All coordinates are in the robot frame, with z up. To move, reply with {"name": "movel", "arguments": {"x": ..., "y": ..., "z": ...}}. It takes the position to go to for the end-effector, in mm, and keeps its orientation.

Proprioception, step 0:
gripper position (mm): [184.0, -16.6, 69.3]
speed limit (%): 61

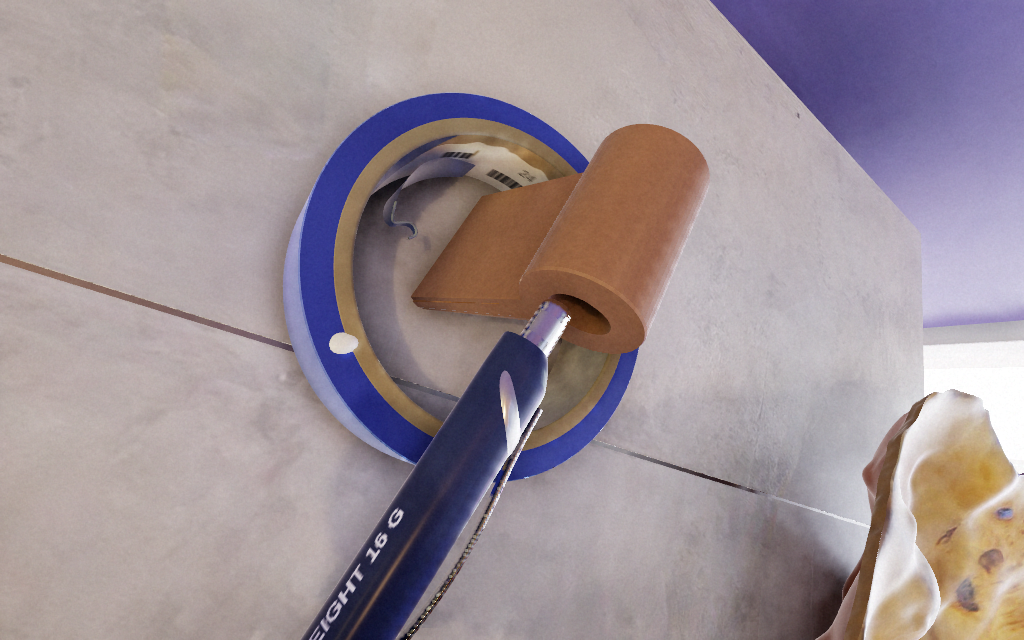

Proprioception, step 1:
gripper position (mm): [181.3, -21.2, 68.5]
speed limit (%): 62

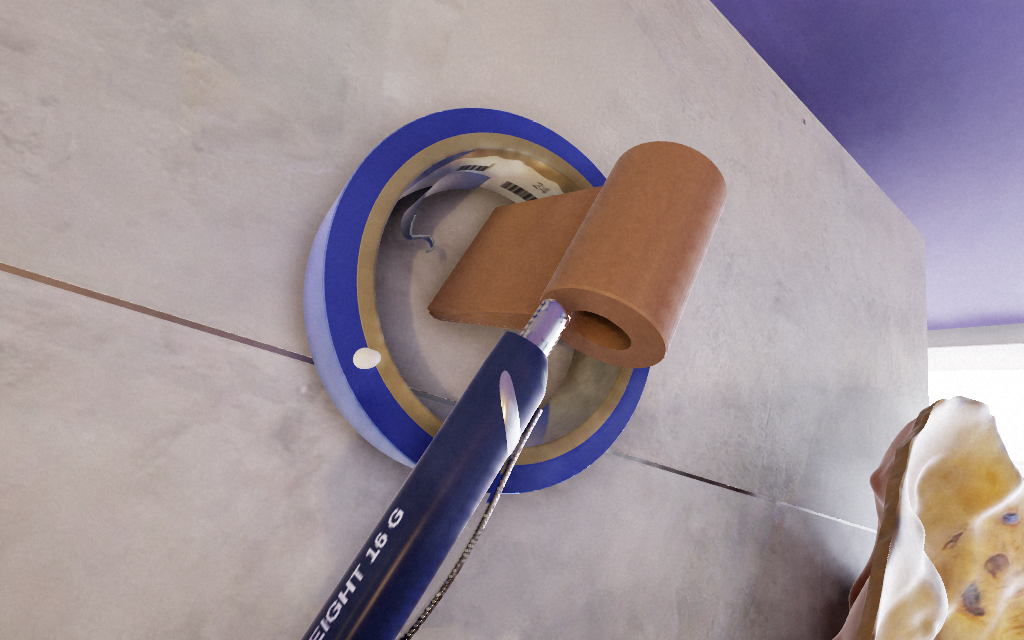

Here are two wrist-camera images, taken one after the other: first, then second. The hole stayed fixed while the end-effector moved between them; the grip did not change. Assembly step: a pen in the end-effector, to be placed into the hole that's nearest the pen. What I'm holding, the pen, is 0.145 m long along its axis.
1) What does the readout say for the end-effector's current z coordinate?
68.5 mm
